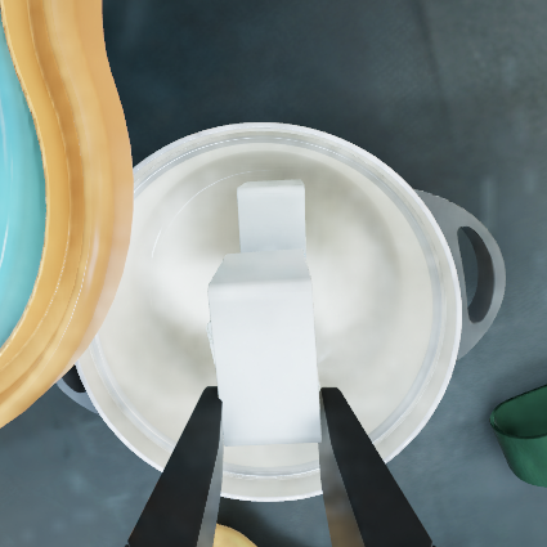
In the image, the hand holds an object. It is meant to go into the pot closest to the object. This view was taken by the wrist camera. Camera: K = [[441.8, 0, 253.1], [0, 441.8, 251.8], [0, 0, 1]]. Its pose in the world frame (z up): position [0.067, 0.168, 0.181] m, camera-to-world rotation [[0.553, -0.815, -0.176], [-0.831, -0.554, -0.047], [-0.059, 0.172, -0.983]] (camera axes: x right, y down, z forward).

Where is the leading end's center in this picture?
(269, 312)

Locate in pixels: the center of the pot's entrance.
(259, 326)

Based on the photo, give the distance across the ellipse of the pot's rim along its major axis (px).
386

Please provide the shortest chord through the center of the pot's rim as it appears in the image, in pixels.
367

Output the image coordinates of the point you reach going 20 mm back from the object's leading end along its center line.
(267, 338)

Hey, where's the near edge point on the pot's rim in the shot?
(280, 128)

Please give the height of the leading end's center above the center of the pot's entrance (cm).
0.03

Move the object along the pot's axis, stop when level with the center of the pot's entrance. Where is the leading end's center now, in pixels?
(269, 311)

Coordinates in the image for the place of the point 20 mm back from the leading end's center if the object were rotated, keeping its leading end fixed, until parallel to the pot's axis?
(267, 337)

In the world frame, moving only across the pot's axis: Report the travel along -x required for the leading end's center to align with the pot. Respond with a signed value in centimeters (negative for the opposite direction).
0.54

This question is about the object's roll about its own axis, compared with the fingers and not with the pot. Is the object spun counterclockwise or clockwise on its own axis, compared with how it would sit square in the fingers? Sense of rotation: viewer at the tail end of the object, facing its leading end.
counterclockwise

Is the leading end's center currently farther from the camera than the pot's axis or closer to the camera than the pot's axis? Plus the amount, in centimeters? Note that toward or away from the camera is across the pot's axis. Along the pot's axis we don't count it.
0.48 cm closer

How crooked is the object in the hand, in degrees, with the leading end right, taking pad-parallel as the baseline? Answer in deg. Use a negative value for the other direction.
4

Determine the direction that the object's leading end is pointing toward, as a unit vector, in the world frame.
[0.01, 0.01, -1.00]

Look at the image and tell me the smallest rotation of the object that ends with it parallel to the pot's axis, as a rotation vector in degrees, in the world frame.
[-1, 0, 0]

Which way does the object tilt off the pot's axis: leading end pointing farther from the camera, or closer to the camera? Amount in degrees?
1° closer
